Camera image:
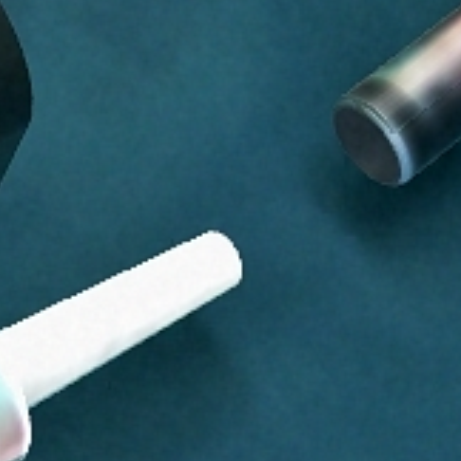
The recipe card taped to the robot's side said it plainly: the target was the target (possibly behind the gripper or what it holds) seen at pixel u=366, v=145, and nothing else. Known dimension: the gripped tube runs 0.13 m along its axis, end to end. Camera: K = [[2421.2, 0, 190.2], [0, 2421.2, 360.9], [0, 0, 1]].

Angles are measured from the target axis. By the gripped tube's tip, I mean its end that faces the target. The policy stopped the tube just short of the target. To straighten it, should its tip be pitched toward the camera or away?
Its tip should be pitched toward the camera.
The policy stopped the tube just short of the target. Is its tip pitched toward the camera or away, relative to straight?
Its tip is pitched away from the camera.
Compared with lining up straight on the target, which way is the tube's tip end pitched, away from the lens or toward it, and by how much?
Away from the lens, 12°
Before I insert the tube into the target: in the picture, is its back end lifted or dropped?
Lifted
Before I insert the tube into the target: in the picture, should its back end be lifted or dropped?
Dropped
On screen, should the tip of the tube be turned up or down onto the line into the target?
up
